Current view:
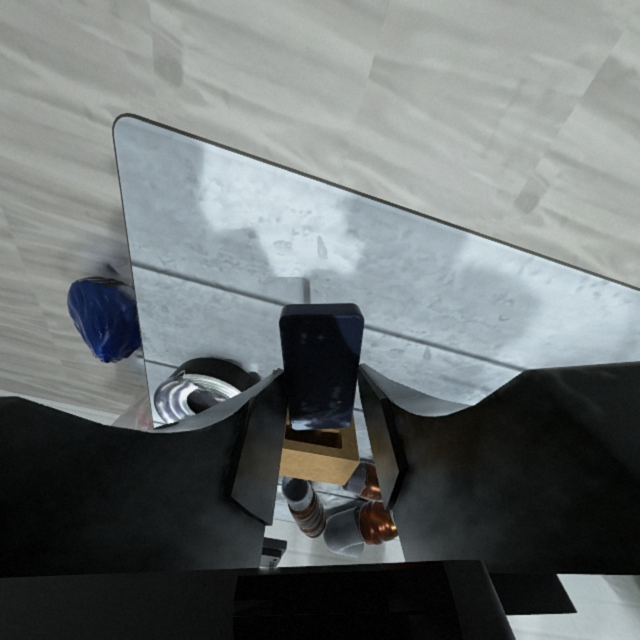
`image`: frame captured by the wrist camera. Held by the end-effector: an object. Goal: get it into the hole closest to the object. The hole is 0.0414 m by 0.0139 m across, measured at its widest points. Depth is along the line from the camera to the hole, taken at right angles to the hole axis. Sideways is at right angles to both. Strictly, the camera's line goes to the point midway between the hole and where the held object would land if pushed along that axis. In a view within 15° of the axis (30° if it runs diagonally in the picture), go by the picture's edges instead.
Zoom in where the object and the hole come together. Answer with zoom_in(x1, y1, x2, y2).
zoom_in(230, 250, 470, 490)
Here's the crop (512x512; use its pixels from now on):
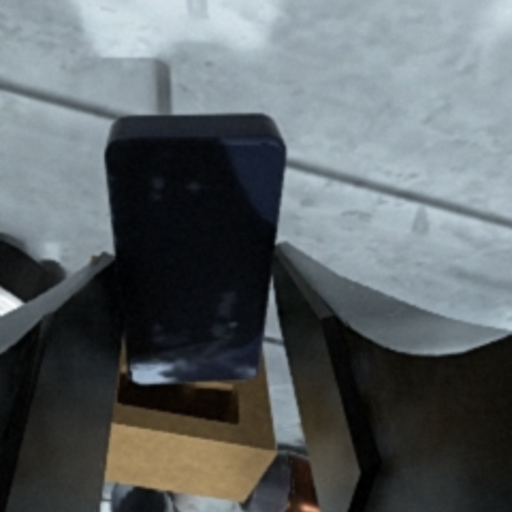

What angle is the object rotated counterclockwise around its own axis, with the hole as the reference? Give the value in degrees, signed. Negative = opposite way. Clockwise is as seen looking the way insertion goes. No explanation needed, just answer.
3

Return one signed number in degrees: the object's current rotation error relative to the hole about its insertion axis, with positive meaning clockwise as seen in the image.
-3

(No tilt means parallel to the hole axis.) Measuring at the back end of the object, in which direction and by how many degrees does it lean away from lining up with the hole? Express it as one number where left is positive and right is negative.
+14°

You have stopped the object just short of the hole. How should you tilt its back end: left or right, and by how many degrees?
Right, 14°

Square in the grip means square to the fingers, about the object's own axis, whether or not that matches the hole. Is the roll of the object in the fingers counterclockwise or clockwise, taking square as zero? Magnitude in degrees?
2° counterclockwise

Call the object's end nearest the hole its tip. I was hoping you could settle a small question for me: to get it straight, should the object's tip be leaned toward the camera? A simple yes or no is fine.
Yes

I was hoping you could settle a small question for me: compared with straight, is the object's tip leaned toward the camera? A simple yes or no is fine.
No

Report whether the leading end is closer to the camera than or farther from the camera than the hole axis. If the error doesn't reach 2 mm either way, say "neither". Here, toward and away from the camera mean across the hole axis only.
neither

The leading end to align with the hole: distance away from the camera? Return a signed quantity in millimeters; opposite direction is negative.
-0.3
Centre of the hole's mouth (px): x=179, y=394
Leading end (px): x=193, y=365
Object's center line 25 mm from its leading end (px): x=193, y=311
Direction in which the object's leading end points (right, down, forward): [0.00, 0.86, 0.51]
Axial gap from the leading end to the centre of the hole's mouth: 15.5 mm
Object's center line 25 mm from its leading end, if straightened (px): x=216, y=313
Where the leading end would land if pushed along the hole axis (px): x=180, y=393
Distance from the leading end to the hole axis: 0.3 mm
